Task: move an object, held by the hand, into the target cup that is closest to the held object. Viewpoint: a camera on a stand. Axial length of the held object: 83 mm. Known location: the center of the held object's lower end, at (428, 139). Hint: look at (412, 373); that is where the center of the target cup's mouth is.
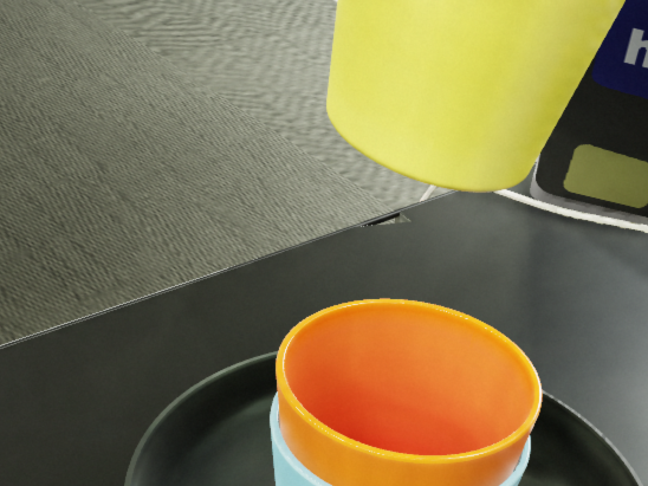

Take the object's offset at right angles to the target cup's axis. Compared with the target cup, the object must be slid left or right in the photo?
Right
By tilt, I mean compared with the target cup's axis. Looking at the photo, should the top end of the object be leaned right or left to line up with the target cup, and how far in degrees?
Left, 8°
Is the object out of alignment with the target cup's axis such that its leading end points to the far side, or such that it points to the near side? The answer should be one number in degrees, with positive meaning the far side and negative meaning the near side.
-2
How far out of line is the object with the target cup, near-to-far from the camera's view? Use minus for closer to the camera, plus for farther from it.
+4.4 mm
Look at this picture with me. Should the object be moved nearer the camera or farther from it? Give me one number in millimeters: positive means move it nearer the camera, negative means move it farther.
+4.4 mm
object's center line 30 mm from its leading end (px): (462, 31)
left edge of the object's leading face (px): (326, 105)
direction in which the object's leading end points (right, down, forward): [-0.33, 0.76, 0.57]
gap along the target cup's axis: 71.7 mm
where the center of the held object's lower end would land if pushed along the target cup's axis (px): (392, 361)
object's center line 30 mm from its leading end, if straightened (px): (446, 28)
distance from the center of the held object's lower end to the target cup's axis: 7.7 mm
